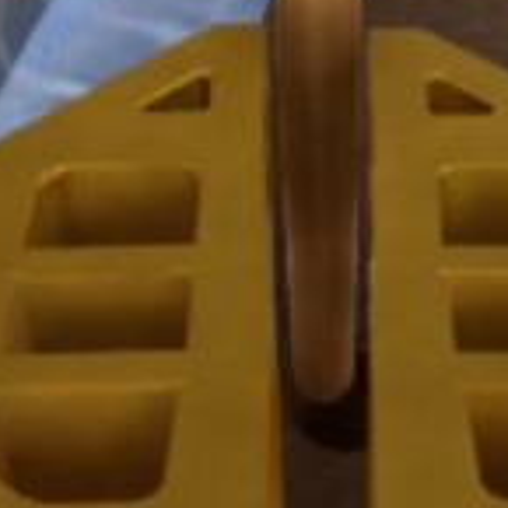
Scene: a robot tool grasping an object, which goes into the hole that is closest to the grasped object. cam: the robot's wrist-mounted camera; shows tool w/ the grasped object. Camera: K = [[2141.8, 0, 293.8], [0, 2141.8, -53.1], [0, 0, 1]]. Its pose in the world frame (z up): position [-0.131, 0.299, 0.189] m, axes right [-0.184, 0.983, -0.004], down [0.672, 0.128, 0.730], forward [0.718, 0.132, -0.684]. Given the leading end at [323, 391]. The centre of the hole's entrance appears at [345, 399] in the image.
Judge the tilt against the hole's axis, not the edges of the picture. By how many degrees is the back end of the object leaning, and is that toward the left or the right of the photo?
5°, toward the left.
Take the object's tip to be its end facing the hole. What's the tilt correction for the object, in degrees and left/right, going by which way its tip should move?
5° left
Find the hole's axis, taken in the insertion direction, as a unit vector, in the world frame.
[0.99, 0.13, 0.00]
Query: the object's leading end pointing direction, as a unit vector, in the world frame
[0.97, 0.20, 0.16]
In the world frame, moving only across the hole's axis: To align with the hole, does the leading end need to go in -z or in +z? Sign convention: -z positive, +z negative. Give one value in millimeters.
0
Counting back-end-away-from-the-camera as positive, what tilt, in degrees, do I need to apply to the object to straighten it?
-9 degrees
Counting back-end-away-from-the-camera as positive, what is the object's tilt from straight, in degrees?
9 degrees
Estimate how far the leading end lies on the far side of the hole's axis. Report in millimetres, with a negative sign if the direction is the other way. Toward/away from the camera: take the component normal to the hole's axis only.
-1
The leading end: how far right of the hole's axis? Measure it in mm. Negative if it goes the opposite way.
-2
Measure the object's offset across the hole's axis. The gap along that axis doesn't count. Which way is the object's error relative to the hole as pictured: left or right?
Left
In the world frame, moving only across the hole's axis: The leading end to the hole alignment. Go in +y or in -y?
+y
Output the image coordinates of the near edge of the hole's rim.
[338, 452]
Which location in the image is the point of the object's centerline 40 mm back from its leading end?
[319, 28]
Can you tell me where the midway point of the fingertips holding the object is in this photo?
[319, 83]
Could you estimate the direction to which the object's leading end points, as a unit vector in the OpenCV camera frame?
[0.02, 0.79, 0.61]
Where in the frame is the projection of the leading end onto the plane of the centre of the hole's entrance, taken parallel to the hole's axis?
[322, 401]
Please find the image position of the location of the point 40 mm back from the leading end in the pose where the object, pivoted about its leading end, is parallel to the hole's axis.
[358, 92]
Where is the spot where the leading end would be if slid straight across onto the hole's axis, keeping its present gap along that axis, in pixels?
[346, 388]
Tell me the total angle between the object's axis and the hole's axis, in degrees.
10°
